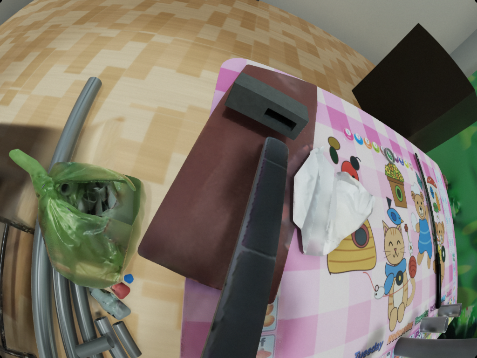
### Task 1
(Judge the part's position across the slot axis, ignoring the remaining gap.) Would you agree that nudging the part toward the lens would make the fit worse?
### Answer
No
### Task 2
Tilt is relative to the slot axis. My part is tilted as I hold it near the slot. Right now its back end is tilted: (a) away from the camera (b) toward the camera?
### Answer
b
